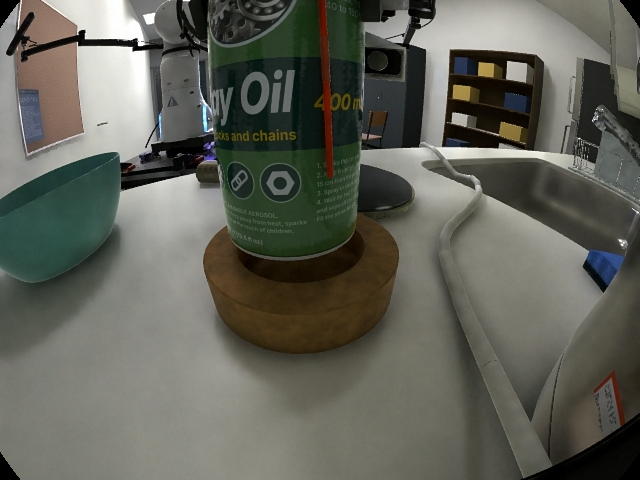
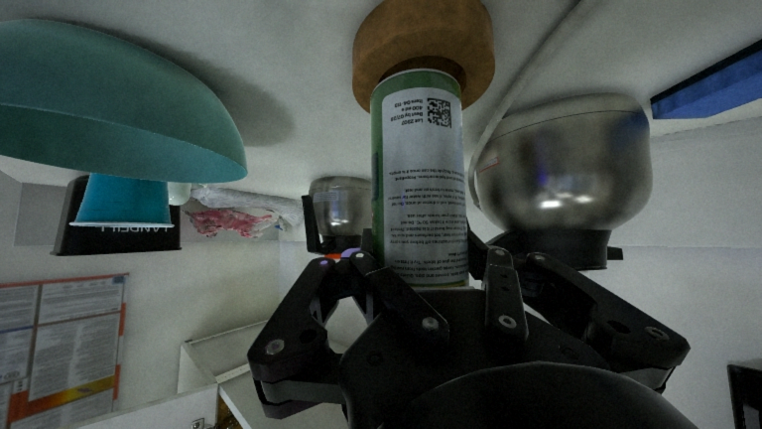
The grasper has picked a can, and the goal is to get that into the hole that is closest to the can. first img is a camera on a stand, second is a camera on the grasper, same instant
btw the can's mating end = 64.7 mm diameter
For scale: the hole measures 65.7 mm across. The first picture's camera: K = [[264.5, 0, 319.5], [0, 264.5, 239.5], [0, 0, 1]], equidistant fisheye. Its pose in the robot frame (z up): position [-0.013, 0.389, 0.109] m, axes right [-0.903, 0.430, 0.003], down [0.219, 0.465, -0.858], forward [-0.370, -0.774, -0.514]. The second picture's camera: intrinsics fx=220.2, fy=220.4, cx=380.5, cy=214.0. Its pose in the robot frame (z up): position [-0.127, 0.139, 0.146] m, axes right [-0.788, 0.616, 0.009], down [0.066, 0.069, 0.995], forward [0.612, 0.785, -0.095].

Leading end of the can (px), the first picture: (292, 225)
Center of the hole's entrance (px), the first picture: (300, 241)
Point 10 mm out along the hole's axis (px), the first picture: (299, 224)
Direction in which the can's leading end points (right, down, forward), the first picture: [0.00, 0.85, 0.53]
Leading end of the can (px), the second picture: (414, 98)
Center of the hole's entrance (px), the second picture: (419, 91)
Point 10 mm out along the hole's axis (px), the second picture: (420, 103)
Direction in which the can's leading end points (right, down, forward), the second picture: [-0.01, -1.00, 0.08]
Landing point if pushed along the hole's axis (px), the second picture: (413, 88)
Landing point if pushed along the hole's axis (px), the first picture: (292, 238)

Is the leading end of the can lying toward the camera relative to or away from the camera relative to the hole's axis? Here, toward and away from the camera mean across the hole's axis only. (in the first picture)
Away

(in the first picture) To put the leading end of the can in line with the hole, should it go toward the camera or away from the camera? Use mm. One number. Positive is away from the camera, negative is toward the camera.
-3.9

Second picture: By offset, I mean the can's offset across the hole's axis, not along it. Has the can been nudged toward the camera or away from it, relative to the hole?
Toward it
